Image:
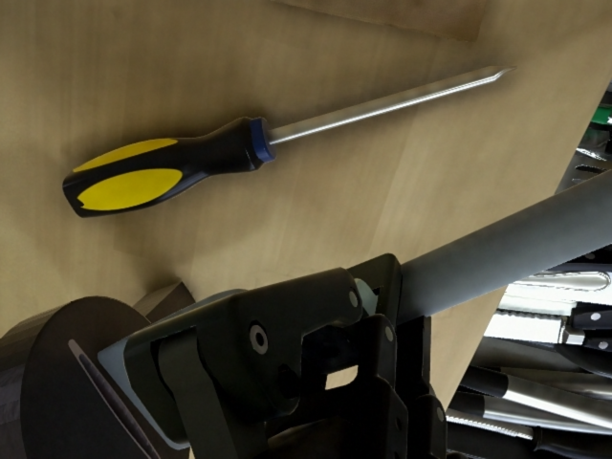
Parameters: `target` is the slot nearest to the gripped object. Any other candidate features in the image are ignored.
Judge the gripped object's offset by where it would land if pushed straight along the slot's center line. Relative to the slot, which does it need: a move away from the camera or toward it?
toward
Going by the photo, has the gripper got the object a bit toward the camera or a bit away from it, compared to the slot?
A bit away from the camera, 5 mm.
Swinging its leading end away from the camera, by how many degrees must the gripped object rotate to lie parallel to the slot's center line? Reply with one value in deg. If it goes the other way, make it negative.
-1
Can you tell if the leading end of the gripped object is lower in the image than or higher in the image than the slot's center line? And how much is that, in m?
Higher, 0.001 m
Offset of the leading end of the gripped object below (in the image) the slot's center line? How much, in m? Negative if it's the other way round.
-0.001
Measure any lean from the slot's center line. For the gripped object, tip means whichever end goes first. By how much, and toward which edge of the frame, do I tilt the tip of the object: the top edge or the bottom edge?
5° toward the top edge
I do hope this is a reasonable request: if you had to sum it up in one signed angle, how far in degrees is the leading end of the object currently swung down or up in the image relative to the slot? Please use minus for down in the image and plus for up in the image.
-5°
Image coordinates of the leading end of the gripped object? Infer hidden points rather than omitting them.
x=135, y=405
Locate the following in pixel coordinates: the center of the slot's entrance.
x=120, y=411
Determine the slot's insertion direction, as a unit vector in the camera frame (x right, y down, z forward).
[-0.89, 0.32, 0.33]
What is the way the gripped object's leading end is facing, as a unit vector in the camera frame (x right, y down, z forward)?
[-0.85, 0.41, 0.33]
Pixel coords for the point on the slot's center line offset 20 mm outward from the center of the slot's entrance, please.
x=162, y=399
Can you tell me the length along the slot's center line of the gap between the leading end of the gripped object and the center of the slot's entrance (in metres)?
0.003 m
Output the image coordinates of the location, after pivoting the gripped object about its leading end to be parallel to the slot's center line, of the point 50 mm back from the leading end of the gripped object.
x=242, y=374
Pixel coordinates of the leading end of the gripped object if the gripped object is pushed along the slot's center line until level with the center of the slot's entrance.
x=128, y=406
